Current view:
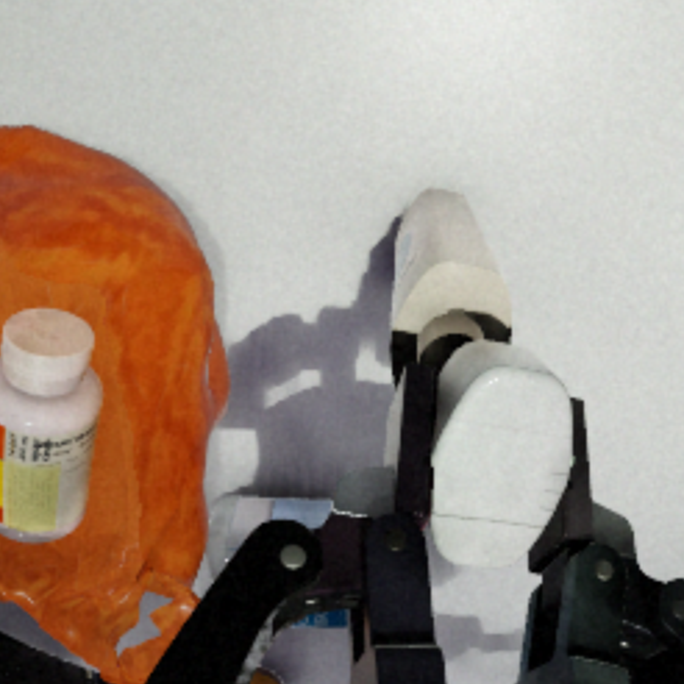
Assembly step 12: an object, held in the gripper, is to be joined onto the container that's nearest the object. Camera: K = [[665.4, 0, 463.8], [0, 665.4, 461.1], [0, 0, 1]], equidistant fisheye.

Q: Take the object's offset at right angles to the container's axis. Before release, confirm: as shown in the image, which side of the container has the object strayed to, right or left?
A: Right

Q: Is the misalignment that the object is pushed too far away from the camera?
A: Yes

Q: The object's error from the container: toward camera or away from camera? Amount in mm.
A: Away from camera, 10 mm.

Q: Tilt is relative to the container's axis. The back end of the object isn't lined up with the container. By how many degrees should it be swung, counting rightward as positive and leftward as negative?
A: -5°

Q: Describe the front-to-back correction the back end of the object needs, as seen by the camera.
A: Leaning away from the camera

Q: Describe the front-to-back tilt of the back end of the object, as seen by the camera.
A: Leaning toward the camera
